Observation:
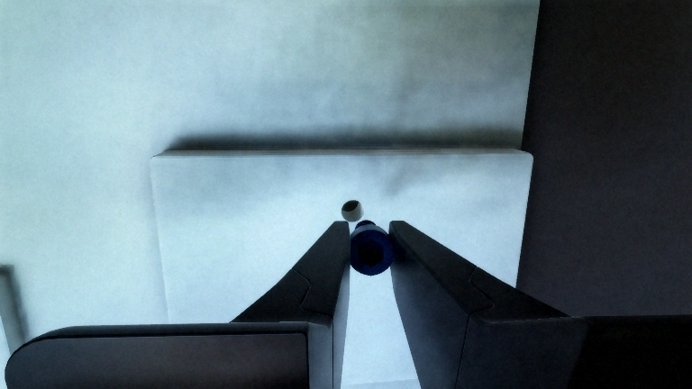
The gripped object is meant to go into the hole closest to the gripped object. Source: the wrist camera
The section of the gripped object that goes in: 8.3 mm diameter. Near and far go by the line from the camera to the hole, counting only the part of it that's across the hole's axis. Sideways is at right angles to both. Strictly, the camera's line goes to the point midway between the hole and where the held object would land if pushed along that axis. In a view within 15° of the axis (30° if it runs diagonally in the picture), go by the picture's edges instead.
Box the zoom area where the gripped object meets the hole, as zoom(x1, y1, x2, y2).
zoom(300, 170, 420, 290)
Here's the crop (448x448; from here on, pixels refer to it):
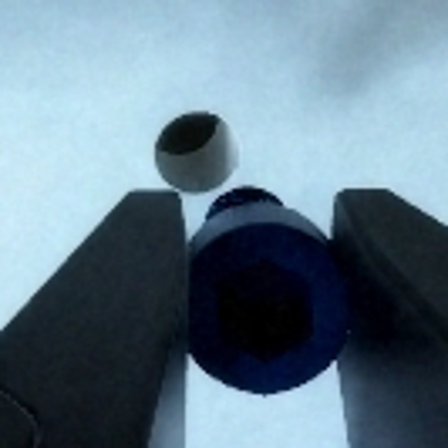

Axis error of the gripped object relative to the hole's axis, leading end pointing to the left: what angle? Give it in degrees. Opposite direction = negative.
-3

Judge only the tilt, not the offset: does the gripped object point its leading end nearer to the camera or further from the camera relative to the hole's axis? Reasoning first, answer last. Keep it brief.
If it were straight, the gripped object would be seen about 23° from end-on
It's seen about 12° from end-on
Its tail end leans 23 - 12 = 11° nearer to the camera, so its leading end points further from the camera
Answer: further

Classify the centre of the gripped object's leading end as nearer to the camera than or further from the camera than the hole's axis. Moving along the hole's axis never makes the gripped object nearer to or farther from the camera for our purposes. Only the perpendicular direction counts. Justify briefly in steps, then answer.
Leading end at [246, 229], hole at [197, 153]
Gap along the axis ≈ 20.7 mm
Pushed straight in, it lands at [212, 162]
Its miss has a component of 15.2 px further from the camera
Scale that way ≈ 8.83 px/mm
Offset = 15.2 / 8.83 = 1.7 mm
Answer: further

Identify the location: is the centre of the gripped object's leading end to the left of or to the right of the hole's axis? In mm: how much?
1.0 mm right

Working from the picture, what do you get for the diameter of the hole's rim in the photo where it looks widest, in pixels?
84

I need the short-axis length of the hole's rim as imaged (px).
79

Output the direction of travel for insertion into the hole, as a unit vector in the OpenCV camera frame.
[-0.13, -0.25, 0.96]

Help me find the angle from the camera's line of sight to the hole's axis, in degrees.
19

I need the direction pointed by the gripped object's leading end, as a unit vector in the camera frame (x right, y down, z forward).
[0.01, -0.11, 0.99]

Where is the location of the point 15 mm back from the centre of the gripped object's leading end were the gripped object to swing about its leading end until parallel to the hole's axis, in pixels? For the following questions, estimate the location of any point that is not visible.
[279, 292]

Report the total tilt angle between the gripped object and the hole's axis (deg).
11
